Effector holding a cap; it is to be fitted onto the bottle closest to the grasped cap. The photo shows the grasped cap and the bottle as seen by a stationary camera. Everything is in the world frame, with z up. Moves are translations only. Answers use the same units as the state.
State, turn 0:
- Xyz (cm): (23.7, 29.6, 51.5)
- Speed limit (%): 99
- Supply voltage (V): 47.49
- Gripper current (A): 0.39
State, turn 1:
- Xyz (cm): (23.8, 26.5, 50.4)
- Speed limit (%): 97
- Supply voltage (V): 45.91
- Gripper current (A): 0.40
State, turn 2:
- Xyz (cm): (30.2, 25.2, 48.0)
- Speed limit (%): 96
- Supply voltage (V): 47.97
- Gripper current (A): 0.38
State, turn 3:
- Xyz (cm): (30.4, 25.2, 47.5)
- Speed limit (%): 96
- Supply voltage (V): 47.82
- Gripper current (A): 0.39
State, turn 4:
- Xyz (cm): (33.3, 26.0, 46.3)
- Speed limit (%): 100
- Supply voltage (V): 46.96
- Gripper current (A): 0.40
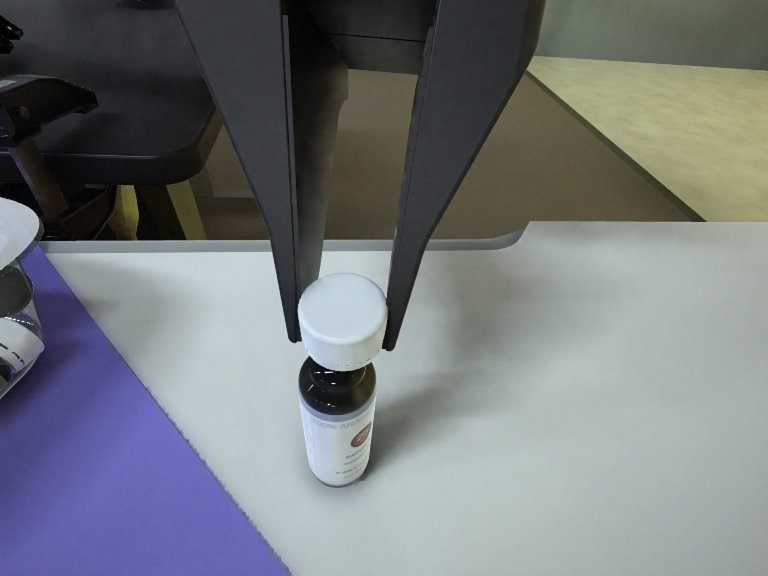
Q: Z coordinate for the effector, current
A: 46.3 cm
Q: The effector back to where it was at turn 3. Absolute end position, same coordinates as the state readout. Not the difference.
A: (30.4, 25.2, 47.5)
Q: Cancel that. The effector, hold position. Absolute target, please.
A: (33.3, 26.0, 46.3)
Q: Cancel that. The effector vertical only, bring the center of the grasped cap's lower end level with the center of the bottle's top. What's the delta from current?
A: (0.0, 0.0, -1.1)
